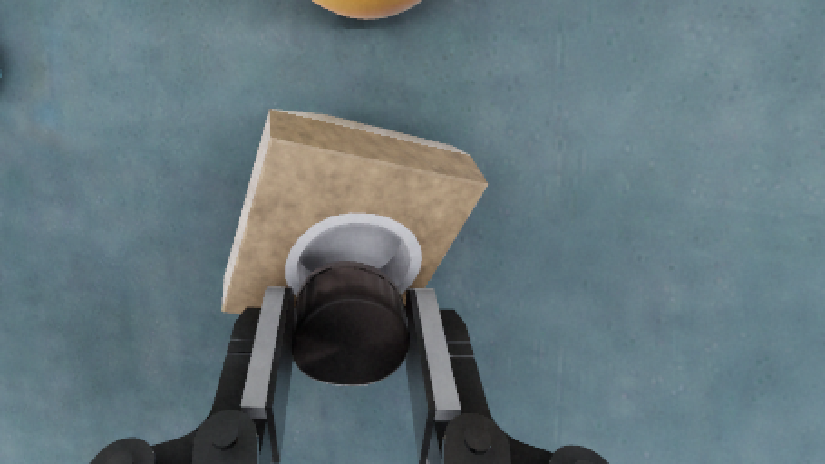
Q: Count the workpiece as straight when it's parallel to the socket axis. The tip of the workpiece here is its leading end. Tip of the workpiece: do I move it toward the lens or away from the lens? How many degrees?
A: Toward the lens, 15°
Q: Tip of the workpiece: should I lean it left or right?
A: Left.
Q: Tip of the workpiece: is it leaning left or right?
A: Right.
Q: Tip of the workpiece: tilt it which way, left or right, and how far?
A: 5° to the left
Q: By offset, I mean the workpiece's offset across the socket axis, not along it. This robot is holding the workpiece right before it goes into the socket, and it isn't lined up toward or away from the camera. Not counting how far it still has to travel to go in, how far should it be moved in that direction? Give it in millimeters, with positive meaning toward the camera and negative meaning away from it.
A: +10 mm
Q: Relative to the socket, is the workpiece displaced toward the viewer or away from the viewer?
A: Away from the viewer
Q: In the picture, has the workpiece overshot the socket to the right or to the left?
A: It has overshot to the left.
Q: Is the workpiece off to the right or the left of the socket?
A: It's off to the left.
